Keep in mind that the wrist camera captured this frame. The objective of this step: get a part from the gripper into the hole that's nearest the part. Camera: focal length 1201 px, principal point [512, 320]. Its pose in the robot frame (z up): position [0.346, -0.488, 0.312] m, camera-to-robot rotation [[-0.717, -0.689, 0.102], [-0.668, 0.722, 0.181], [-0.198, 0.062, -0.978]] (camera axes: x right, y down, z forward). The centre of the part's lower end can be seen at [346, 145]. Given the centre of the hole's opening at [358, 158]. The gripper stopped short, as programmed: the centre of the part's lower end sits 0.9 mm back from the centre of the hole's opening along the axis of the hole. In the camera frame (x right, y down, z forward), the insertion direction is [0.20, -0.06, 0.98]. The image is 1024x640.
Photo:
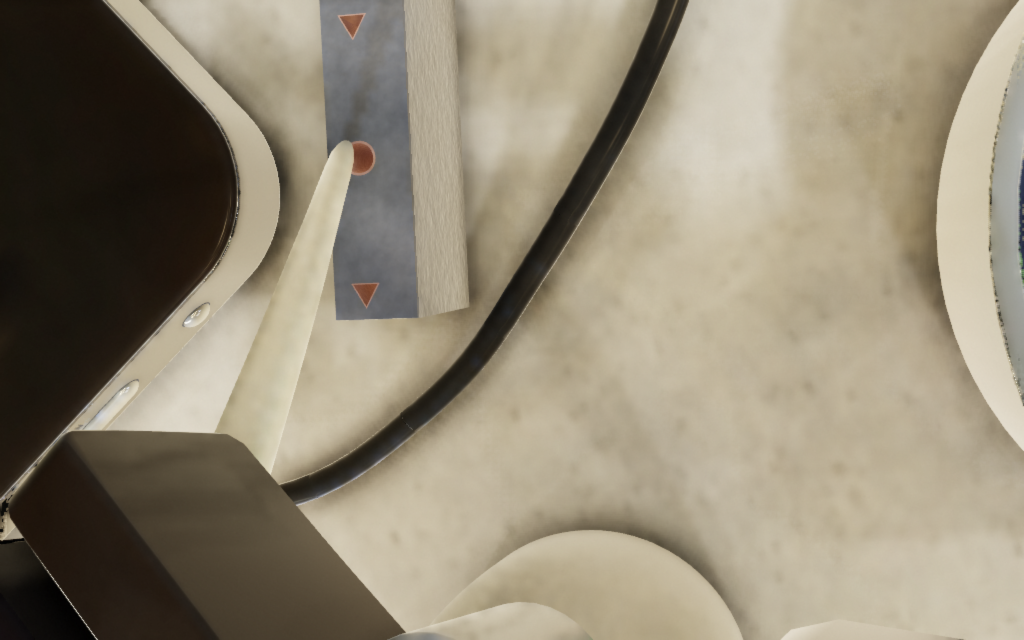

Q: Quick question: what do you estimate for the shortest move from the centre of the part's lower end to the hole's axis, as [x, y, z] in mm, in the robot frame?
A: [-3.9, 0.3, 0.0]
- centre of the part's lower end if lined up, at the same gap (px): [357, 157]
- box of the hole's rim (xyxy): [344, 143, 373, 173]
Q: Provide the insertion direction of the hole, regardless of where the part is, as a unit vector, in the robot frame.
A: [0.00, 0.00, -1.00]
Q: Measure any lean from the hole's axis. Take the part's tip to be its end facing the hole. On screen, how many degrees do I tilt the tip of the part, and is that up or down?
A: 11°, down
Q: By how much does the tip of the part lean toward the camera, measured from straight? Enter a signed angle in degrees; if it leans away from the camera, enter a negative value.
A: -18°
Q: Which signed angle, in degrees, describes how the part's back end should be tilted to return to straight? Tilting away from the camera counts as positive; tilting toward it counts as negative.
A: +18°
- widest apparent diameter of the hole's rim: 30 px
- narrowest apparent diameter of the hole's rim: 28 px
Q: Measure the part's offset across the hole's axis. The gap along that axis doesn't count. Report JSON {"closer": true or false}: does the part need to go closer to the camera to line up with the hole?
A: {"closer": true}
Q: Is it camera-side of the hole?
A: No.
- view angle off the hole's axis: 19°
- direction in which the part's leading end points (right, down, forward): [-0.07, -0.32, 0.94]
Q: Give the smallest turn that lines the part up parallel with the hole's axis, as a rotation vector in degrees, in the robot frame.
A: [1, 21, 0]
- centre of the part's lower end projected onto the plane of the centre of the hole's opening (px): [347, 145]
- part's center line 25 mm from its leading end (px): [338, 167]
